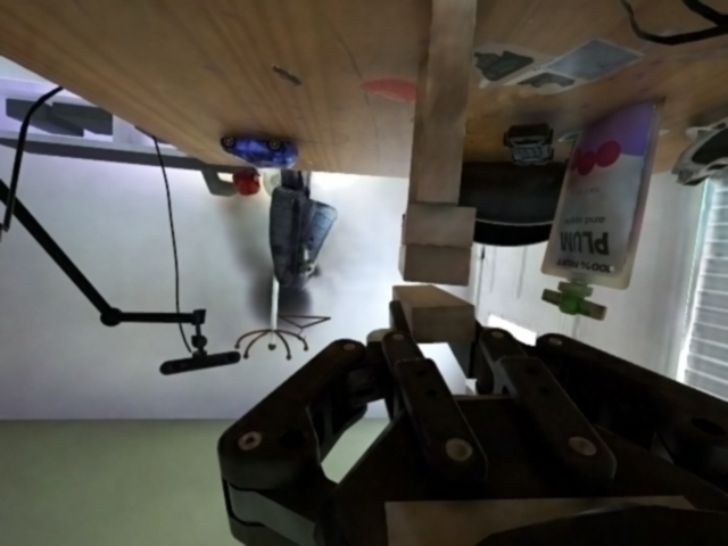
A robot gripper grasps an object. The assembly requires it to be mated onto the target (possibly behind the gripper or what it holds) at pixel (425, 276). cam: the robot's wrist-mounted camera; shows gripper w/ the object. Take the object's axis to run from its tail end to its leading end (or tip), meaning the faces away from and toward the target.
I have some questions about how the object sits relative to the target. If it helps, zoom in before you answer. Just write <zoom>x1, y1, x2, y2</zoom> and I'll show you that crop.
<zoom>390, 230, 510, 350</zoom>
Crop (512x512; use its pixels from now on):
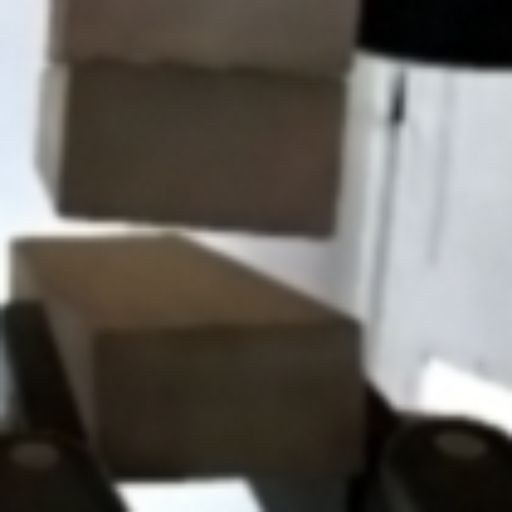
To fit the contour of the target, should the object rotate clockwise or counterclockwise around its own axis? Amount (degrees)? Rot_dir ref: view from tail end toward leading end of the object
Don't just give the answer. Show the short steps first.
Across its leading end, its midline runs from (40, 272) to (252, 265)
Matched to the target, that would run from (39, 271) to (254, 266)
So it's rolled about 5° clockwise
=> counterclockwise, 5°
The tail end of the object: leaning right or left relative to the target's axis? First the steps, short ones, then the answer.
Leading end at (146, 269)
10 mm back along its center line: (148, 353)
If it were straight, that would be at (139, 353)
The difference has a component of 9.2 px right
At about 8.75 px/mm, that's 9.2 / 8.75 = 1.1 mm
Its tail end leans asin(1.1 / 10) = 6° that way, so its leading end points left
=> right
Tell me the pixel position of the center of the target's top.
(149, 197)
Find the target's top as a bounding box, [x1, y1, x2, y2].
[30, 167, 341, 244]
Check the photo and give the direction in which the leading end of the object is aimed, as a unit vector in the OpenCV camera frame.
[-0.03, -1.00, -0.07]
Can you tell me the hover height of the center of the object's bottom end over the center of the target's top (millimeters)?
8.5 mm
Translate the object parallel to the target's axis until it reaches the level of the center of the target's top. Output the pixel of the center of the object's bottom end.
(152, 197)
